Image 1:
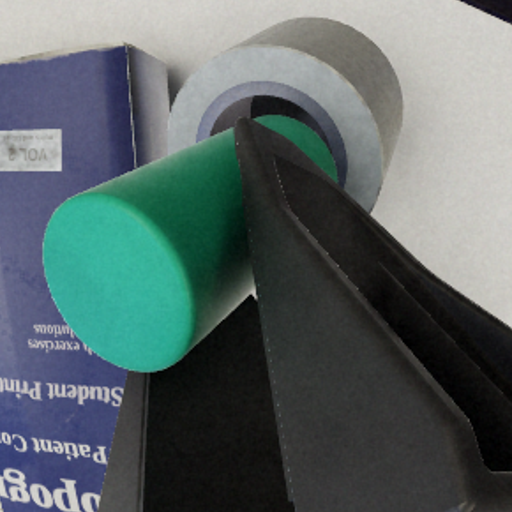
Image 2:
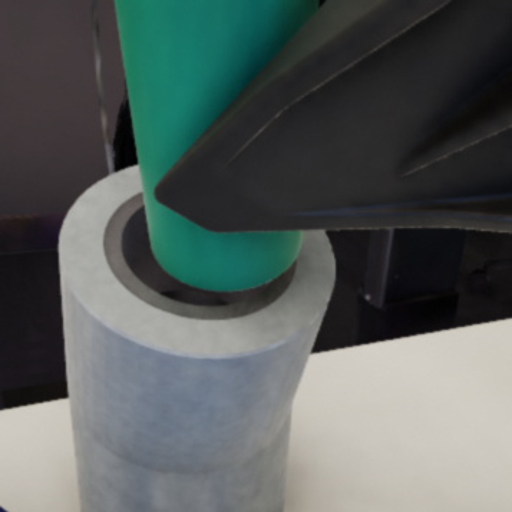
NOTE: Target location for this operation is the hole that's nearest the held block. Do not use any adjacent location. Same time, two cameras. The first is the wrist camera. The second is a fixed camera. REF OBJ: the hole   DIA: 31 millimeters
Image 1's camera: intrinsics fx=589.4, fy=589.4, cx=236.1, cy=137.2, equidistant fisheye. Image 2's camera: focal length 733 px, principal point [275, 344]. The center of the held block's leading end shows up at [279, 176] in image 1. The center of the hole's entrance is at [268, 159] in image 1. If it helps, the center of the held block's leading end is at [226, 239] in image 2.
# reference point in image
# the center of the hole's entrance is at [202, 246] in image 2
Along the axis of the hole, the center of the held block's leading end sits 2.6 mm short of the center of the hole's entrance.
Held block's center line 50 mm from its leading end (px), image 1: [150, 258]
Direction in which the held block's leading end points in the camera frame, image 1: [0.47, -0.21, 0.86]
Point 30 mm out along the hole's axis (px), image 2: [221, 115]
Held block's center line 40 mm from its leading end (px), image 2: [216, 43]
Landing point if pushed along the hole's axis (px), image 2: [225, 249]
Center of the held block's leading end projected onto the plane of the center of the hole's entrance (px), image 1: [282, 172]
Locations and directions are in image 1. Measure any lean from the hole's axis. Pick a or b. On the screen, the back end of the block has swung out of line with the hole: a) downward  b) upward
b
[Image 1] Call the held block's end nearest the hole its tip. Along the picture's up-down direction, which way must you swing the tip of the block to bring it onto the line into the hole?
Upward
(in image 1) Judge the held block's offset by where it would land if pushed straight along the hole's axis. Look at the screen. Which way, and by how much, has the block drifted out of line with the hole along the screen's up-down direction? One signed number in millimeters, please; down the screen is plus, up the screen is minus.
+2.8 mm
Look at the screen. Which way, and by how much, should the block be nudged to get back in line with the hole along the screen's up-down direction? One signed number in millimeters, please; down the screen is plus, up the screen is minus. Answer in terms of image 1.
-2.8 mm
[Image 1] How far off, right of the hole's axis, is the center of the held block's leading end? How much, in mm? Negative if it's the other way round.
3.6
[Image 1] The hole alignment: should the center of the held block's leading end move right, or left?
Left
